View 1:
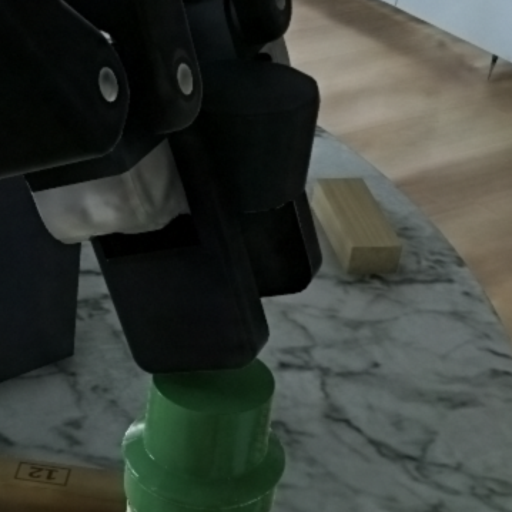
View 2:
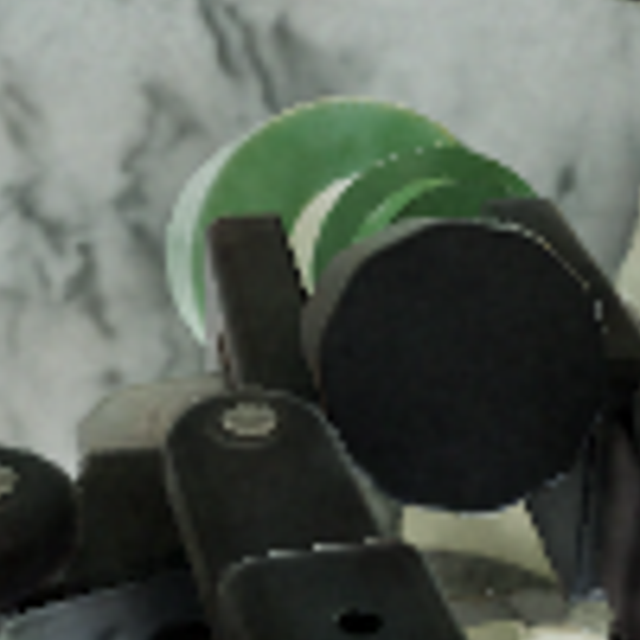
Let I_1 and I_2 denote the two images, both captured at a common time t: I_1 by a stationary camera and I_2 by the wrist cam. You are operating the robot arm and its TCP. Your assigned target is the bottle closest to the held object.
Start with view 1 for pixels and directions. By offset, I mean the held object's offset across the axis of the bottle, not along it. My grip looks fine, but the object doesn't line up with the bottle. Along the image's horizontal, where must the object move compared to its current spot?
To the right of it.

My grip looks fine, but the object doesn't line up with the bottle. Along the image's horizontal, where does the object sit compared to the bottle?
To the left of it.

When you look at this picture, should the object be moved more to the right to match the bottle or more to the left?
right

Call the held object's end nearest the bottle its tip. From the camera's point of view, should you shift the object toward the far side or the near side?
The near side

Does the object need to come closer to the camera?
Yes.
